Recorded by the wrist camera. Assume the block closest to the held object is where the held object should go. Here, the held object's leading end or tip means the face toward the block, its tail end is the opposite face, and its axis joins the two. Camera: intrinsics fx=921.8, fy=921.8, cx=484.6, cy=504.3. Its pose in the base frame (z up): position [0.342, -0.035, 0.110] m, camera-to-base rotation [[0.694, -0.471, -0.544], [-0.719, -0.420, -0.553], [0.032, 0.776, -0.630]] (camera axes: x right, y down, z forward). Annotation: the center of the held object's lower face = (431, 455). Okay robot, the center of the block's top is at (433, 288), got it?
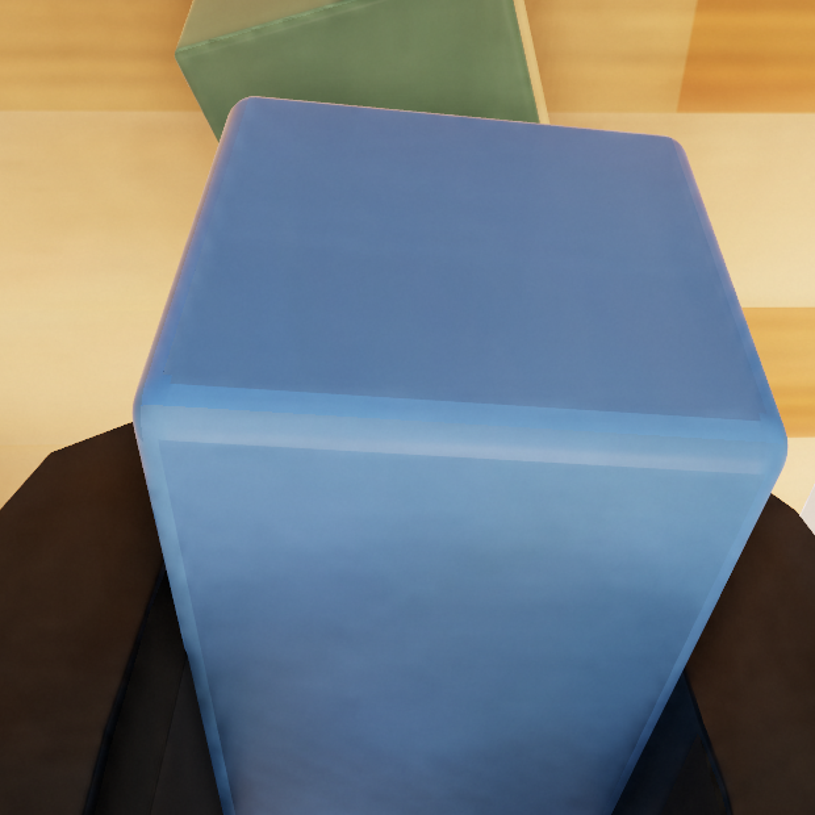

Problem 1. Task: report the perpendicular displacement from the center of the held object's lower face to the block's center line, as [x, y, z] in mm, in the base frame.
[-2.4, -2.3, 0.0]

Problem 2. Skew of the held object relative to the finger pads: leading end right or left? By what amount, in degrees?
0.0°

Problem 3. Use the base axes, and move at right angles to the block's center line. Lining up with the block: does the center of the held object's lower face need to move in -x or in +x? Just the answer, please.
-x

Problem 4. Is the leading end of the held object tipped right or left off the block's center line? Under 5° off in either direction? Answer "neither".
neither

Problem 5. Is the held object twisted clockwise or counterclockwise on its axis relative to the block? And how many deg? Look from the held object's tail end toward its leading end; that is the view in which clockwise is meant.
clockwise, 20.7°

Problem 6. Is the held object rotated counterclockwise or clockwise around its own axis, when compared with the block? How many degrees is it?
clockwise, 20.7°

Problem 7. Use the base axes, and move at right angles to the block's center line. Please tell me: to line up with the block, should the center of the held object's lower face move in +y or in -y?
-y

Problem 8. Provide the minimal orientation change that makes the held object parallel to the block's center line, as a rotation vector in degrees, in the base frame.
[3, -3, 0]

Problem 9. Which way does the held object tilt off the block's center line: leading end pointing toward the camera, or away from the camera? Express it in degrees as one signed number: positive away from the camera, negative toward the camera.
4.4

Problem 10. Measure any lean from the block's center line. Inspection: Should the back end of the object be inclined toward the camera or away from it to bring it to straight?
The back end should be inclined 4.4° away from the camera.

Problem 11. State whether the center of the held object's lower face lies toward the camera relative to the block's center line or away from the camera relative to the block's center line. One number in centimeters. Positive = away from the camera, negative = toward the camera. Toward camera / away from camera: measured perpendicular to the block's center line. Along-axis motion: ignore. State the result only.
-0.33

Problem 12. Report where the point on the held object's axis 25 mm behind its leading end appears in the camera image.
(429, 713)

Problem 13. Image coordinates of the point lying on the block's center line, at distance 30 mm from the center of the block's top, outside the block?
(432, 506)

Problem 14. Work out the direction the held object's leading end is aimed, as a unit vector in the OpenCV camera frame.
[-0.03, -0.72, 0.69]

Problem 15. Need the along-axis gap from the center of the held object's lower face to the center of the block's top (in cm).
2.71 cm

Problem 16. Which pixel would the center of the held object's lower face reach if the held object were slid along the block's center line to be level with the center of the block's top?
(432, 262)

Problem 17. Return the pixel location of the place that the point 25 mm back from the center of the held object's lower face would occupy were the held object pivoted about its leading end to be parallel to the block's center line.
(429, 726)

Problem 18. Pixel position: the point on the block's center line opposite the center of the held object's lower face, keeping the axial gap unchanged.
(432, 480)
